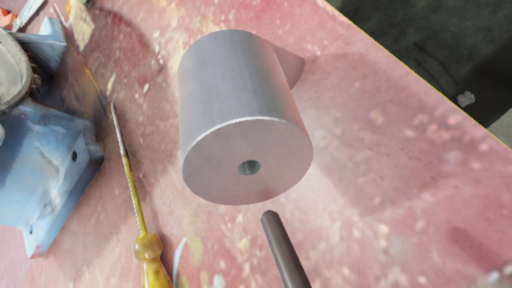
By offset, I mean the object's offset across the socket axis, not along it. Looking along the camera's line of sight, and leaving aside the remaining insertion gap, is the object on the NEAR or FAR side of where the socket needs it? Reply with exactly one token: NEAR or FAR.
FAR
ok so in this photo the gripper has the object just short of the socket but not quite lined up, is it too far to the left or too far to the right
too far to the right
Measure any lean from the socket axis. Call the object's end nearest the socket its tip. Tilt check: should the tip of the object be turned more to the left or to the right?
right
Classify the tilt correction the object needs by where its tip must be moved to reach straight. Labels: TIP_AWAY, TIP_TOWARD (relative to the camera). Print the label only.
TIP_TOWARD
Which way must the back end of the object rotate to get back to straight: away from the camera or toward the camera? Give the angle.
Away from the camera, 2°
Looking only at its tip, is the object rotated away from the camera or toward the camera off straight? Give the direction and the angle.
Away from the camera, 2°
